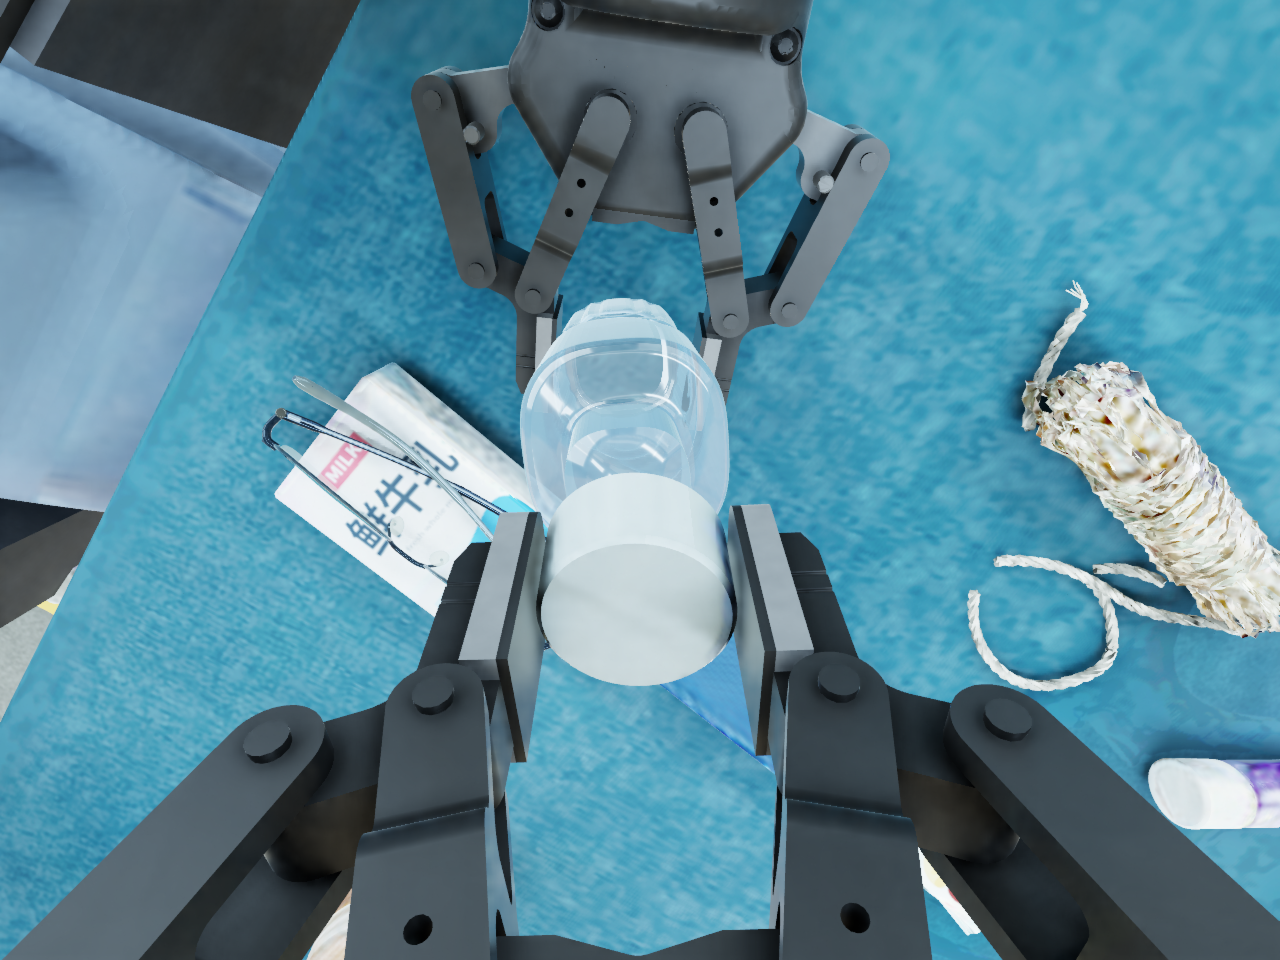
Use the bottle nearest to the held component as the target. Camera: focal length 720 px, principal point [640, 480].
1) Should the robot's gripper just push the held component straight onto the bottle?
No. Tilt the held component's tail end 2.7° right and 16.6° closer to the camera, pivoting on its leading end. Move the held component 0.7 mm left and 7.5 mm closer to the camera. Then push it straight on.
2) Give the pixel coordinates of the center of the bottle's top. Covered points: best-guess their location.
[628, 490]
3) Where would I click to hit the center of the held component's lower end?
[636, 549]
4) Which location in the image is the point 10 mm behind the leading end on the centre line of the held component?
[636, 586]
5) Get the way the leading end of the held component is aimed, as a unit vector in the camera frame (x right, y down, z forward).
[0.00, -0.56, 0.83]
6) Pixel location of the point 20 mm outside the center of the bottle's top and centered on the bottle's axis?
[630, 526]
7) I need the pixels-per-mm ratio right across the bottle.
5.0
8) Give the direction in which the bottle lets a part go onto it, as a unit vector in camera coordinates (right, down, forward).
[-0.03, -0.30, 0.95]
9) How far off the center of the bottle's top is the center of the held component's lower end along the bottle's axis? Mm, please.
12.5 mm
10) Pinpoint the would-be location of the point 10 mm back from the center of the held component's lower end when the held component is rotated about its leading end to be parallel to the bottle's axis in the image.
[638, 572]
